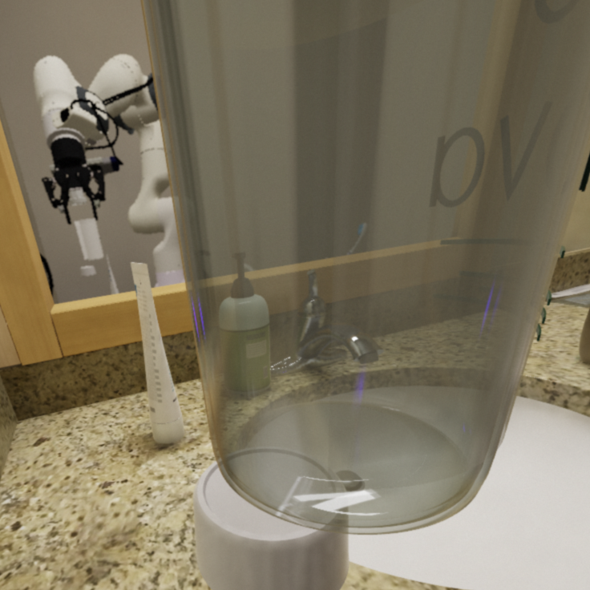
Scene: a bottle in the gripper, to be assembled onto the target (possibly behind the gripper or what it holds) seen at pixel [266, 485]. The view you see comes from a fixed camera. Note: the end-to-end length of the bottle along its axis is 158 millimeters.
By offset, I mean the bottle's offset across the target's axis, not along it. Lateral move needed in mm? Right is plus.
-14.5 mm
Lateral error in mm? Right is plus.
14.5 mm
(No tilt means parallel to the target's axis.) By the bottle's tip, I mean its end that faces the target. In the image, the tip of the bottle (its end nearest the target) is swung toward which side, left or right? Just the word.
right
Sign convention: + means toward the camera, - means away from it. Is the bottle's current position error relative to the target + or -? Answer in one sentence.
The error is -.
